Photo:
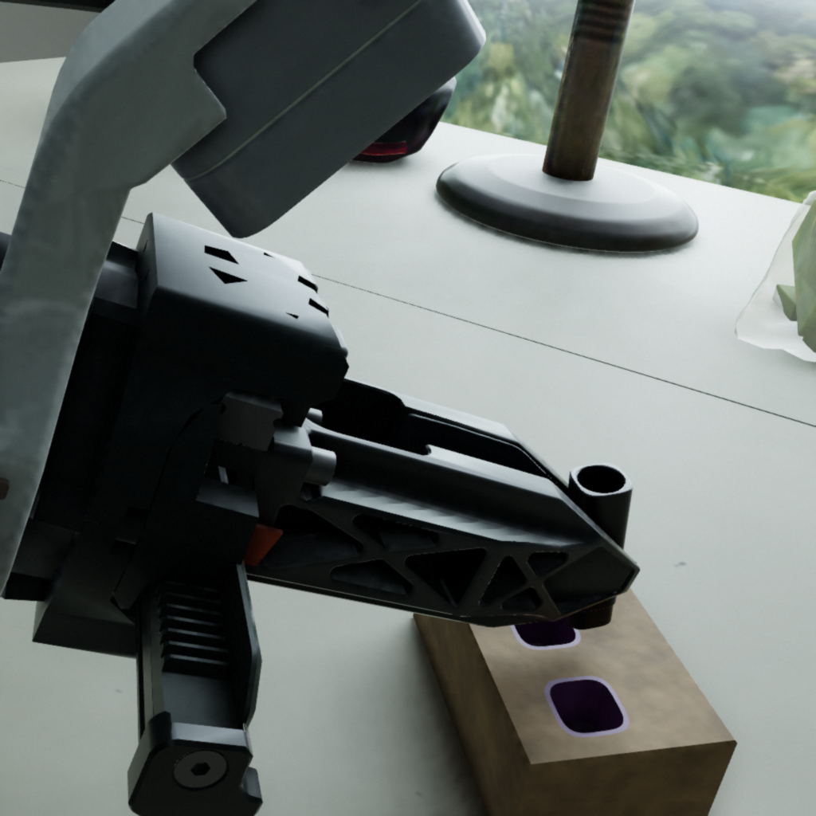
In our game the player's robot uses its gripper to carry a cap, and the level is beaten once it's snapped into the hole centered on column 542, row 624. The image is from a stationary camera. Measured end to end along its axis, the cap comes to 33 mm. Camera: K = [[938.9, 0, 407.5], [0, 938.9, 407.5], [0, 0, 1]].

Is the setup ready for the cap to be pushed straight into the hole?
Not yet. Swing the cap's top 6° right and 3° away from the camera, pivoting on its lower end. Move the cap 7.8 mm left and 2.5 mm away from the camera. Then guide it straight in.
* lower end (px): (584,613)
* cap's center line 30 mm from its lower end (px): (599,492)
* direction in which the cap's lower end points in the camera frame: [0.00, 0.87, 0.49]
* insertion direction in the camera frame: [-0.13, 0.88, 0.46]

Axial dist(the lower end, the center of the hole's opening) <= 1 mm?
no
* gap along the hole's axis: 7.7 mm
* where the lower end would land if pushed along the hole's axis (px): (576,642)
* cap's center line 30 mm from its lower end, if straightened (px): (618,491)
